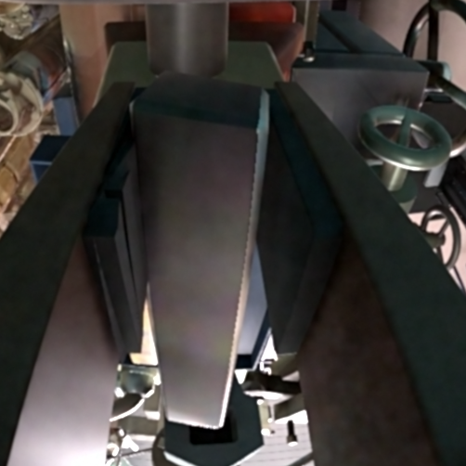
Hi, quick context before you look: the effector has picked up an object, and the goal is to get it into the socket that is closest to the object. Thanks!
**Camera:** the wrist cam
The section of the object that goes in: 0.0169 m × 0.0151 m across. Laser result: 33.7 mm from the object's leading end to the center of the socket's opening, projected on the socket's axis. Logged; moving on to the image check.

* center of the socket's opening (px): (213, 425)
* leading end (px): (197, 404)
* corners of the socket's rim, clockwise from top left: (188, 408), (234, 405), (238, 442), (189, 445)
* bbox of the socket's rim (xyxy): [188, 405, 238, 445]
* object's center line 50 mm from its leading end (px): (202, 315)
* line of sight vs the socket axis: 12°
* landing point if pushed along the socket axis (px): (196, 425)
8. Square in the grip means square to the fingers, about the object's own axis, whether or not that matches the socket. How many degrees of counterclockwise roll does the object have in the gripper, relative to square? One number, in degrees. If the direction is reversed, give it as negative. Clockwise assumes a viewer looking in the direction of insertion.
-11
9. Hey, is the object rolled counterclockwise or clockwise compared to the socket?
clockwise
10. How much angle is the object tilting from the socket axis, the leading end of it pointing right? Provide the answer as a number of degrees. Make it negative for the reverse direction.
0
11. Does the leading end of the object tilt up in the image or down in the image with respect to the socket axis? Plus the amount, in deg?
down, 7°
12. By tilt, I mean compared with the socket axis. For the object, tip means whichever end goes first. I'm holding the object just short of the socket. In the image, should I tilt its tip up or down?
Up
